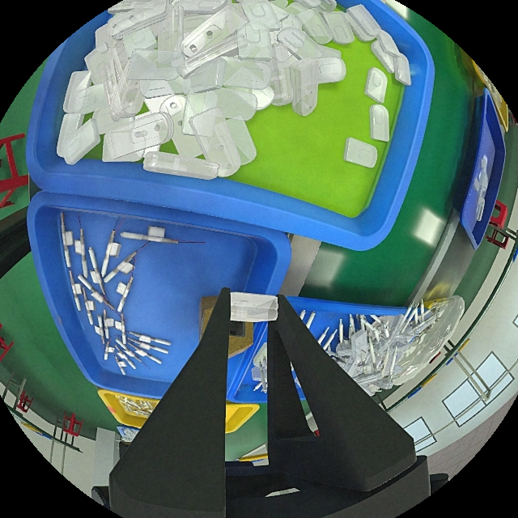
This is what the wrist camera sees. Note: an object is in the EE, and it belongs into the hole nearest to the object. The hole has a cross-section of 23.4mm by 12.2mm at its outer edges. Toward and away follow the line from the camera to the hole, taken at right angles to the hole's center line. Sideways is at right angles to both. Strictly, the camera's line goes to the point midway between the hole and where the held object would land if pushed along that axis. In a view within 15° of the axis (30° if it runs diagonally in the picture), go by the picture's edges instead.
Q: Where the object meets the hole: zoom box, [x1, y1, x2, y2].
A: [130, 180, 300, 350]
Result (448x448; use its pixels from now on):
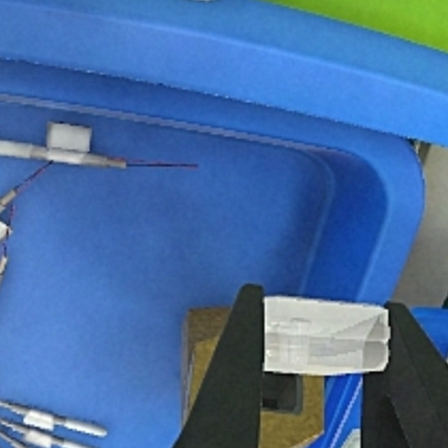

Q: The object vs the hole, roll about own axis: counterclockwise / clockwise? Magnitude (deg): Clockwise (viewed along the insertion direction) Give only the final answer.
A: 2° counterclockwise

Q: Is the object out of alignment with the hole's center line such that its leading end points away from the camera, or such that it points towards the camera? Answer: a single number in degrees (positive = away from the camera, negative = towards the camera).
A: 19

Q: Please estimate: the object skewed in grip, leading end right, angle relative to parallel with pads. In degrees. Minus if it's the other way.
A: 0

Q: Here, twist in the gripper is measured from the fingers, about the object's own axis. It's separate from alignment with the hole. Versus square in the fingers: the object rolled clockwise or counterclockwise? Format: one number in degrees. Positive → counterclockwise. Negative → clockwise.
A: 1

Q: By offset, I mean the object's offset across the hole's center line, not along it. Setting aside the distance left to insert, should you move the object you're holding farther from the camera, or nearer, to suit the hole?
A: Farther

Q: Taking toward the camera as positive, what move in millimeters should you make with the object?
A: -2.8 mm

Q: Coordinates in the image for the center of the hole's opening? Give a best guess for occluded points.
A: (259, 388)

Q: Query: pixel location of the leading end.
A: (283, 351)

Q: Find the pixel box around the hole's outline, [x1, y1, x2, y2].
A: [218, 363, 297, 411]

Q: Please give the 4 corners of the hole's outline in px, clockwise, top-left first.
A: (222, 363), (297, 374), (296, 411), (218, 401)

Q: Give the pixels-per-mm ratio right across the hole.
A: 3.4

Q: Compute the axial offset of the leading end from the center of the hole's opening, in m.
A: 0.0360

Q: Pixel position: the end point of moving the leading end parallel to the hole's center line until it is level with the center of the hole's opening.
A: (256, 396)
